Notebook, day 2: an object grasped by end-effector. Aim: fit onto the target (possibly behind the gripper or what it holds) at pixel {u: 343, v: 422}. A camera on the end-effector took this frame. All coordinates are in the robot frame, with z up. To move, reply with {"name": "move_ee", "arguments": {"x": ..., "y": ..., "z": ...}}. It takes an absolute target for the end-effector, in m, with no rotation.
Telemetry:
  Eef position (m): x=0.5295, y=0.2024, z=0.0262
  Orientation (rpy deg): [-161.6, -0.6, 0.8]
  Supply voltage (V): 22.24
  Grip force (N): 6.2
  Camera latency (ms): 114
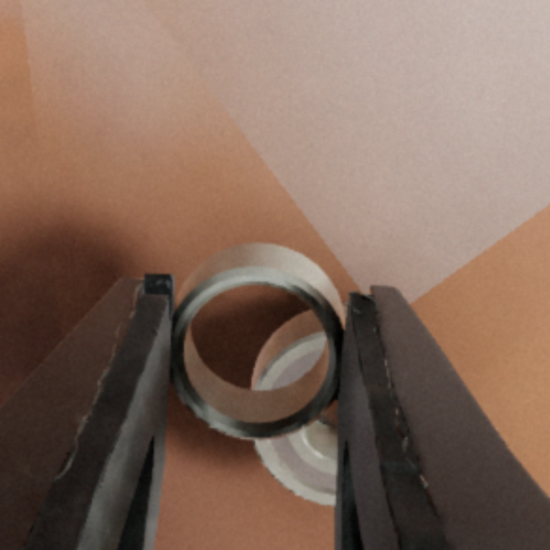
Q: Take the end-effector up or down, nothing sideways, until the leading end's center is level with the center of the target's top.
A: {"name": "move_ee", "arguments": {"x": 0.5295, "y": 0.2024, "z": 0.0169}}
